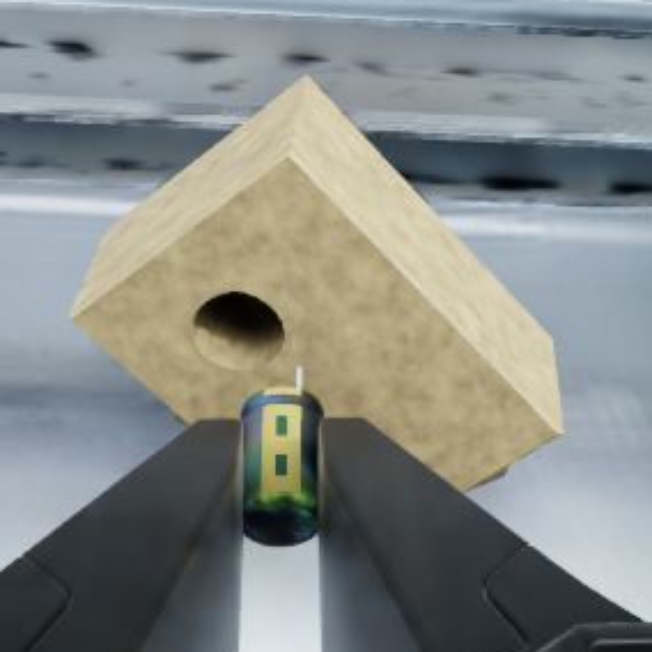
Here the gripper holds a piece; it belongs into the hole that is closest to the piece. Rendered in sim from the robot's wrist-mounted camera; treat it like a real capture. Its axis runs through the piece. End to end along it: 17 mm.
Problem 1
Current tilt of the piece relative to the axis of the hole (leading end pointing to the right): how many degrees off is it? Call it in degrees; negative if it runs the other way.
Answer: -7

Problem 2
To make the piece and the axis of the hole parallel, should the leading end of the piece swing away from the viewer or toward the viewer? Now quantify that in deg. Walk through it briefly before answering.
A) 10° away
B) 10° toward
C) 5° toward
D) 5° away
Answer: Leading end at [283, 379]
10 mm back along its center line: [281, 459]
If it were straight, that would be at [272, 444]
The difference has a component of 14.6 px away from the viewer
At about 8.11 px/mm, that's 14.6 / 8.11 = 1.8 mm
Its rear end leans asin(1.8 / 10) = 10° that way, so its leading end points toward the viewer
Answer: A

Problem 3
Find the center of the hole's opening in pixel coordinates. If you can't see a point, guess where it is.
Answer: [237, 331]

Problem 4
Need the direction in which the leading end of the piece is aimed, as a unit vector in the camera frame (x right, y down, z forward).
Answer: [-0.06, -0.66, 0.75]

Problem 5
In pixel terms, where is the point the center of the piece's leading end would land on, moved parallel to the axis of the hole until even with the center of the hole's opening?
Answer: [290, 334]

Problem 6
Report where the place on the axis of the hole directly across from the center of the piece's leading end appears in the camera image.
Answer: [227, 376]
